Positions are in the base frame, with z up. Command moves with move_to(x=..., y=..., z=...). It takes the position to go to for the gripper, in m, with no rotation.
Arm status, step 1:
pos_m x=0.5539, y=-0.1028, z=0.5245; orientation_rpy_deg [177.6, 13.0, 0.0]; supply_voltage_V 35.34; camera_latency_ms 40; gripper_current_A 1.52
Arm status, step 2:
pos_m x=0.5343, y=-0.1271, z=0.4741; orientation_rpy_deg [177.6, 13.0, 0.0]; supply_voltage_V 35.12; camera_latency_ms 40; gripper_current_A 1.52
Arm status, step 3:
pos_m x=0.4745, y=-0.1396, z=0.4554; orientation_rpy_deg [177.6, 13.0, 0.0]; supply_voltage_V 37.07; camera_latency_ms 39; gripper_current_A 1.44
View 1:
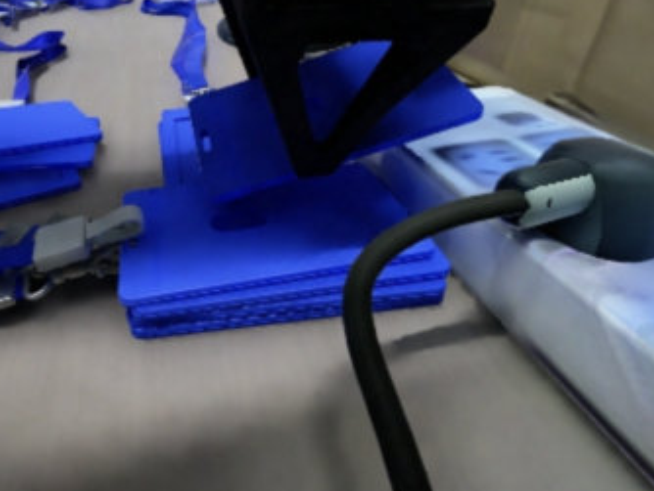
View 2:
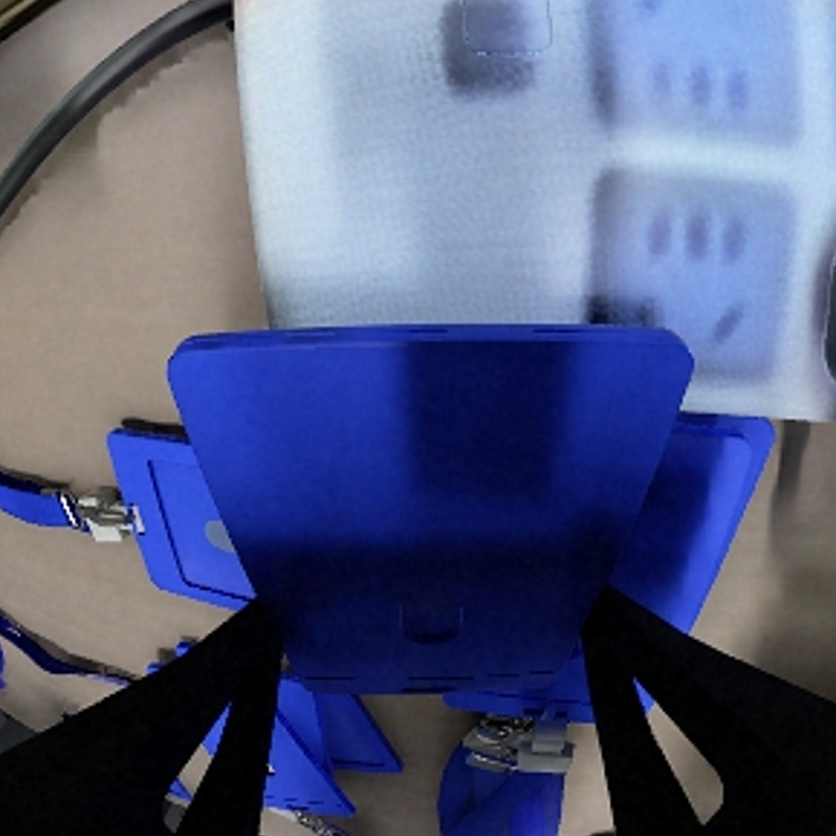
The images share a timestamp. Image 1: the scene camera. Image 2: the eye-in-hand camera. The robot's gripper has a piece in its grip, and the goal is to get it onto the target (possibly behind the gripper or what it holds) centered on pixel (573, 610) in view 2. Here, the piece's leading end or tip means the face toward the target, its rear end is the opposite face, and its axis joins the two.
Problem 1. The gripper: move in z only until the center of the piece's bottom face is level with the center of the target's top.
move_to(x=0.4745, y=-0.1396, z=0.4279)
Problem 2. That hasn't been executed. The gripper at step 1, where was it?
x=0.5539, y=-0.1028, z=0.5245
